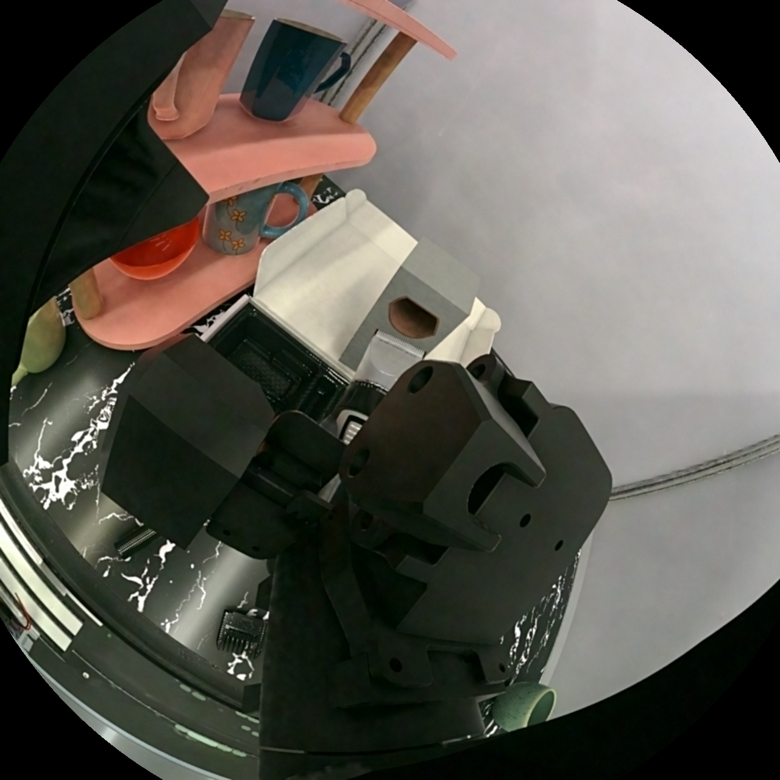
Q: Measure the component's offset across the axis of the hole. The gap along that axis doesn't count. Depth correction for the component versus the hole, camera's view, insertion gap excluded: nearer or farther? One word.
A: farther
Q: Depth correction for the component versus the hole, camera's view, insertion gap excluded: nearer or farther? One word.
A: farther
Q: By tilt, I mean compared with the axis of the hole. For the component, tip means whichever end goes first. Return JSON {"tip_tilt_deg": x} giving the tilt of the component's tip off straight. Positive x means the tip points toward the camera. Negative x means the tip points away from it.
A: {"tip_tilt_deg": 3}
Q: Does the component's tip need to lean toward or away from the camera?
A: It needs to lean away from the camera.
